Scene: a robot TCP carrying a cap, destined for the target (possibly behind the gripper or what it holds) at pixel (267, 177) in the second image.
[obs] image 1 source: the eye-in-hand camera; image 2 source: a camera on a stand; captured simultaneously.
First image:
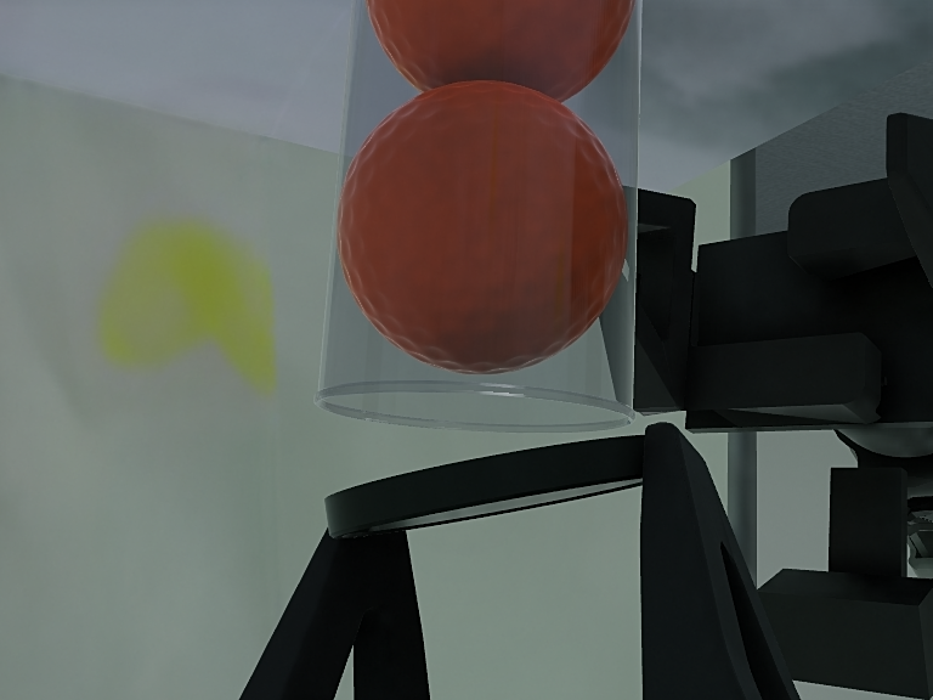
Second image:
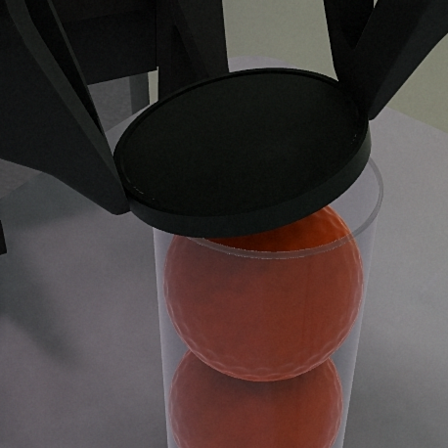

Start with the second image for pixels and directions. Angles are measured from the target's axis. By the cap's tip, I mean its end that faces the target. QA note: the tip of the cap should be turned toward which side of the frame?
Left

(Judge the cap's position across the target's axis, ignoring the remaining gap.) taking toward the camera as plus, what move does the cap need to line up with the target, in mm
-4.8 mm

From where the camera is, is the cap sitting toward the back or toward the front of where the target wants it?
front

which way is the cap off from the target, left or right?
left

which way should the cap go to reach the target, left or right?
right
